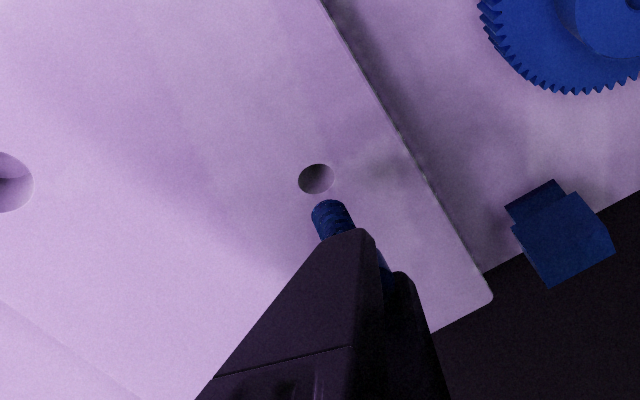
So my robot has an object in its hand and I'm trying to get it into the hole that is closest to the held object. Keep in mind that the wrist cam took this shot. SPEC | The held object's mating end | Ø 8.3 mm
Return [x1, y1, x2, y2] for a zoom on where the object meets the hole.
[280, 130, 410, 260]
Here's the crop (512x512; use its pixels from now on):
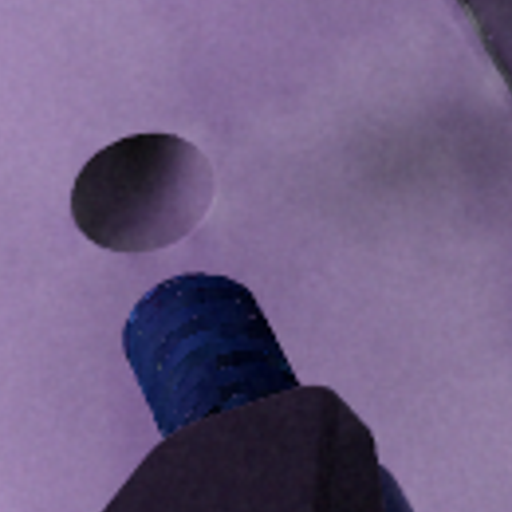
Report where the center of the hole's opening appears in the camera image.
[144, 195]
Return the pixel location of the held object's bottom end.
[190, 326]
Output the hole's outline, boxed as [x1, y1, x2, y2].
[73, 135, 213, 253]
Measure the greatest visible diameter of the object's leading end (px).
142 px
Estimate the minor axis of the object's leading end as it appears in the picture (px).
113 px
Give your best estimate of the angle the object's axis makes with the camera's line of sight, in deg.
37°
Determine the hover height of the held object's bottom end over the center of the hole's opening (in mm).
13 mm
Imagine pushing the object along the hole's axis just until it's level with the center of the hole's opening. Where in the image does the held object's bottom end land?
[145, 196]
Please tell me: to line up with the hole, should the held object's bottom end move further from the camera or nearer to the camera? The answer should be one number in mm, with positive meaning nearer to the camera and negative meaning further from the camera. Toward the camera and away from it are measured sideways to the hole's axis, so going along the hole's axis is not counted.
0
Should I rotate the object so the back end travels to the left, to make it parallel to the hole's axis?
Yes
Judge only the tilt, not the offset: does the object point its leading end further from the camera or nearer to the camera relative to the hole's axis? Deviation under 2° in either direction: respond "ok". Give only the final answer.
Further
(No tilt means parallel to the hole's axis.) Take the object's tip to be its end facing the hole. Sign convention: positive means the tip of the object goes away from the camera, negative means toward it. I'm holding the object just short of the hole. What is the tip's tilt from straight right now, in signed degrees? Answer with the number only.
4
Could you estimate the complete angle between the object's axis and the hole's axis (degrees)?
6°
